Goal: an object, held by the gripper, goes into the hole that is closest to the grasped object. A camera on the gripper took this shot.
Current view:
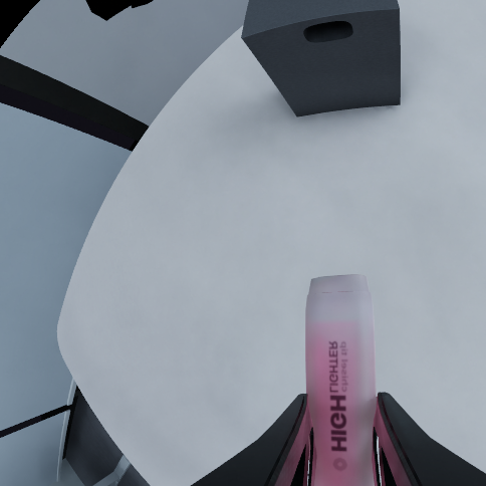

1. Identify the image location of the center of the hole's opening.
(328, 32)
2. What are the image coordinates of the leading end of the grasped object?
(339, 277)
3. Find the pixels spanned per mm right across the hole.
1.9
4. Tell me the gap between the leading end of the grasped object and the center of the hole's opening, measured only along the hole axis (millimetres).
133.0 mm
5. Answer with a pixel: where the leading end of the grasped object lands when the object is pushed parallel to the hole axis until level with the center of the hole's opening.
(326, 15)
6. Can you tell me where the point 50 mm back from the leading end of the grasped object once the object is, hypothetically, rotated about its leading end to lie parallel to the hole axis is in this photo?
(345, 405)
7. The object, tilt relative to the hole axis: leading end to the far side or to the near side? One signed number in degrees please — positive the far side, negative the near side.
+13
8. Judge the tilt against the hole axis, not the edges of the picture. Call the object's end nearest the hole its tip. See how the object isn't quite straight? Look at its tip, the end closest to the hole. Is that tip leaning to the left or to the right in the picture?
Right
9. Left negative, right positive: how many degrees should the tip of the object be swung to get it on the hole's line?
-2°
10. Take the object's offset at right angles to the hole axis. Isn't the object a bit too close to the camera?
Yes
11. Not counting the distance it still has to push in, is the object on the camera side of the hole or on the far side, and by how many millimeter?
On the camera side, 13.0 mm.
